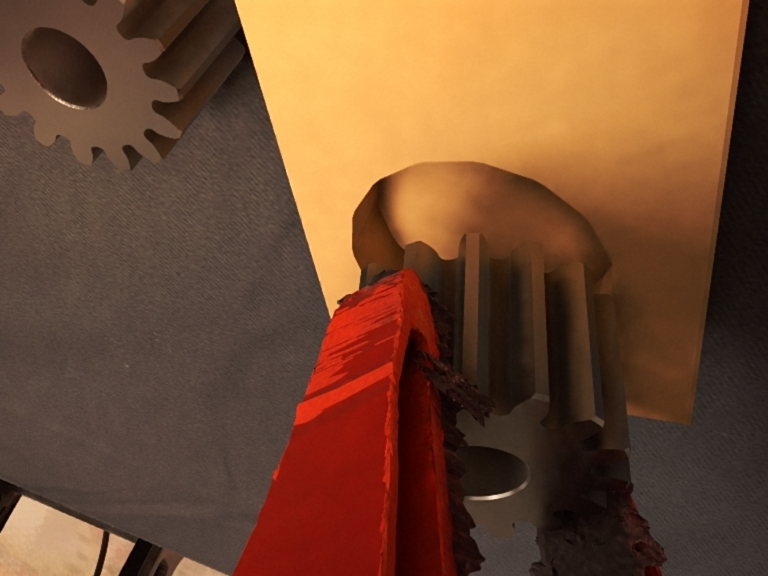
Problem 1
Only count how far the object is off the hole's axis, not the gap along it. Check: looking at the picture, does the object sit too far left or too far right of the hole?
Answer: Too far right

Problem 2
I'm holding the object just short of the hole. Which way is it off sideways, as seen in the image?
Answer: Right.

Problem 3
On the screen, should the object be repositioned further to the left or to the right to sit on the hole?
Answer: It should be repositioned further to the left.

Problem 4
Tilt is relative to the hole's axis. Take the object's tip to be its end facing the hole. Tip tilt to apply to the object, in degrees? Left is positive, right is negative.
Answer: -14°

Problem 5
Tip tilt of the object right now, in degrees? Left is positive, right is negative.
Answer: +14°

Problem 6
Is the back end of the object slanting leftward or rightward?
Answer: It slants rightward.
